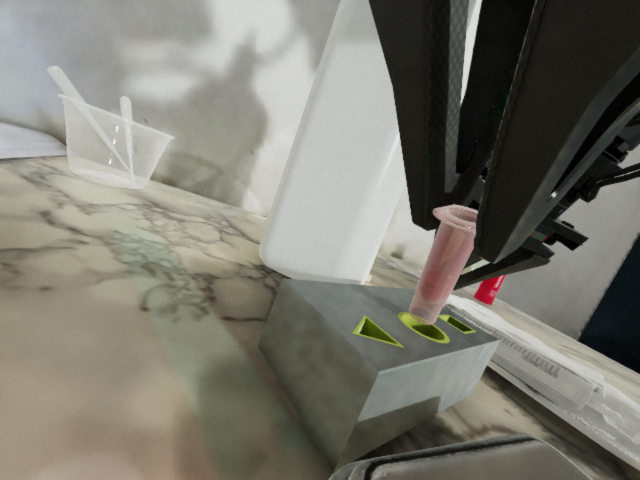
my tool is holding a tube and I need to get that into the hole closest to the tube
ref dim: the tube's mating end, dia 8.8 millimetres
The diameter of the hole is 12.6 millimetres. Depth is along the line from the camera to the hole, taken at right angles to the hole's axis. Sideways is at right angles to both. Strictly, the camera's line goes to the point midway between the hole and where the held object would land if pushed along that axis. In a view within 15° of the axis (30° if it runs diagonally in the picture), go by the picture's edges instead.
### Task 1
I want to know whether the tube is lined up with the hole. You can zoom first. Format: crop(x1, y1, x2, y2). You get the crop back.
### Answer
crop(340, 220, 490, 370)
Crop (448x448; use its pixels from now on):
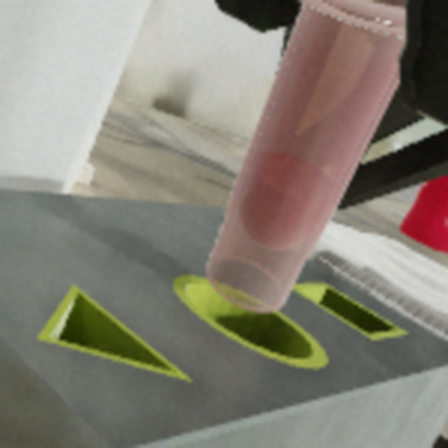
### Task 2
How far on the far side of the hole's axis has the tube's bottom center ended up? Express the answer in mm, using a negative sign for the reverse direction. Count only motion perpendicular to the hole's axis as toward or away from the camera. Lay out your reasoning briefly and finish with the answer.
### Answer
Bottom at (245, 282), hole at (247, 318)
Gap along the axis ≈ 2.8 mm
Pushed straight in, it lands at (233, 307)
Its miss has a component of 2.9 px to the far side
Scale that way ≈ 2.98 px/mm
Offset = 2.9 / 2.98 = 1.0 mm
Final answer: 1.0
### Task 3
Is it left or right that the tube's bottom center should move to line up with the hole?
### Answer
Right
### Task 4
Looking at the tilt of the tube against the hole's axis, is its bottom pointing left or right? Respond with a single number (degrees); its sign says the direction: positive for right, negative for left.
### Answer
1
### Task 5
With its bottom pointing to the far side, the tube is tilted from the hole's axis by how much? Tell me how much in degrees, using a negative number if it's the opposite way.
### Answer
22
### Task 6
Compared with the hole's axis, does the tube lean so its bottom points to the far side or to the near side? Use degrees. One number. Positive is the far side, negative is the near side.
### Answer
22
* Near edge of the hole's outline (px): (239, 337)
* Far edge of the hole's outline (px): (255, 301)
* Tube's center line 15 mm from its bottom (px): (298, 161)
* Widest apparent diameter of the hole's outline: 142 px
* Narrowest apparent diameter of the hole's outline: 38 px
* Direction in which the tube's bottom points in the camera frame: [-0.14, 0.87, 0.47]
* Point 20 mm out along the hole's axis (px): (335, 134)
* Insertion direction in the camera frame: [-0.35, 0.92, 0.17]
